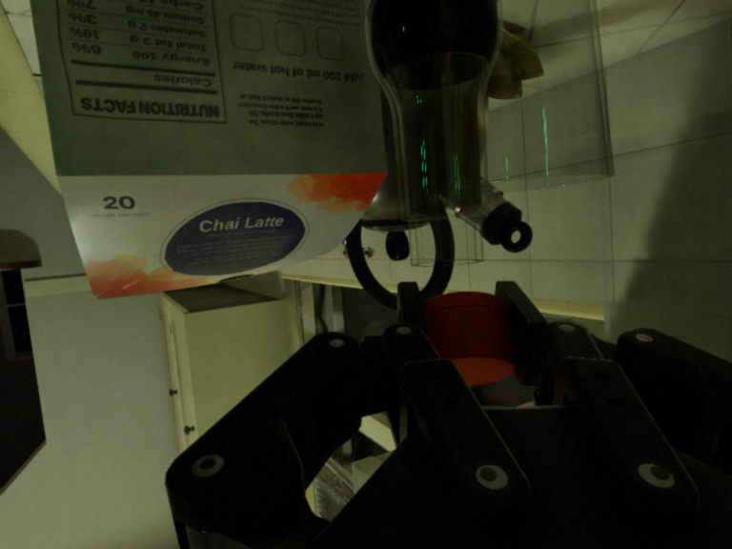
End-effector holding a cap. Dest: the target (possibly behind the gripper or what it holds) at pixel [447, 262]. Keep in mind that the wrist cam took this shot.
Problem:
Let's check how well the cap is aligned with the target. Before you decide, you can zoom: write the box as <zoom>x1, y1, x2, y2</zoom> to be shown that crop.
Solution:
<zoom>390, 210, 560, 380</zoom>
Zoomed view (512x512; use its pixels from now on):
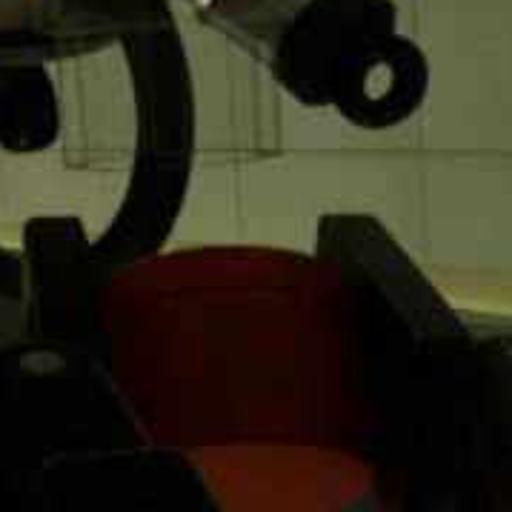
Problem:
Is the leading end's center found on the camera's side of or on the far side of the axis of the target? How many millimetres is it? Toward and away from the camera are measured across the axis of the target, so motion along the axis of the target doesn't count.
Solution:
Unclear from this view: somewhere between 20 mm to the camera's side and 0 mm. A closer look or another angle would help.
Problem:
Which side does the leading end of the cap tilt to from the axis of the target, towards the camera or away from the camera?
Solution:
Away
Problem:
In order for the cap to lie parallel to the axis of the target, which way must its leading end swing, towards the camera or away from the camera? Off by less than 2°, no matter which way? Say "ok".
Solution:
Towards
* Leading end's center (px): (210, 305)
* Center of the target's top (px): (171, 159)
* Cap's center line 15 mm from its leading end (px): (225, 425)
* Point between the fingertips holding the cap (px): (193, 287)
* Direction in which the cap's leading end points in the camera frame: [-0.01, -0.86, 0.51]
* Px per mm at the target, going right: 8.4
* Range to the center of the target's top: 16.5 cm
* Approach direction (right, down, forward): [-0.08, -0.99, -0.09]
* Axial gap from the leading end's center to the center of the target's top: 17 mm
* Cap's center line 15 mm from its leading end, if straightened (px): (218, 429)
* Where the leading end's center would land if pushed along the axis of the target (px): (202, 160)
